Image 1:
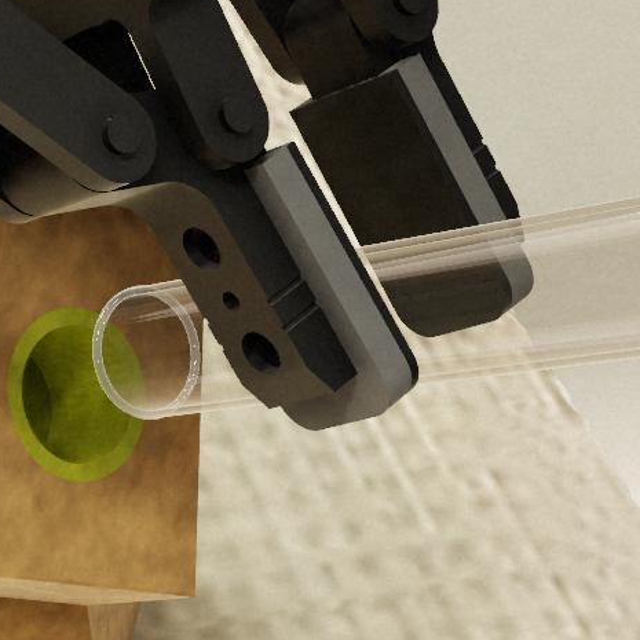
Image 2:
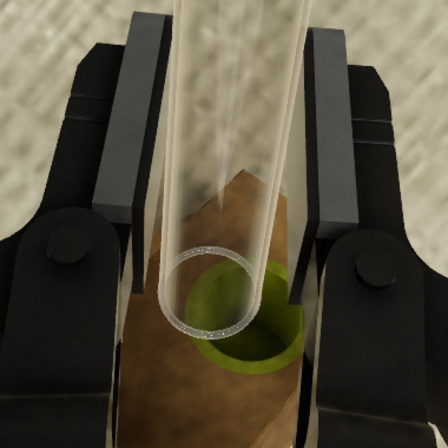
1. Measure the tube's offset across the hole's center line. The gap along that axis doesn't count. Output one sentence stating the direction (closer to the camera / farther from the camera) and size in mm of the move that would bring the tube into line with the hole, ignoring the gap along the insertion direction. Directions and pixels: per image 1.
Move it 7 mm closer to the camera.
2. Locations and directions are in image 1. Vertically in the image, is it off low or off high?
High
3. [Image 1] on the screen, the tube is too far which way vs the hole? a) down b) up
b
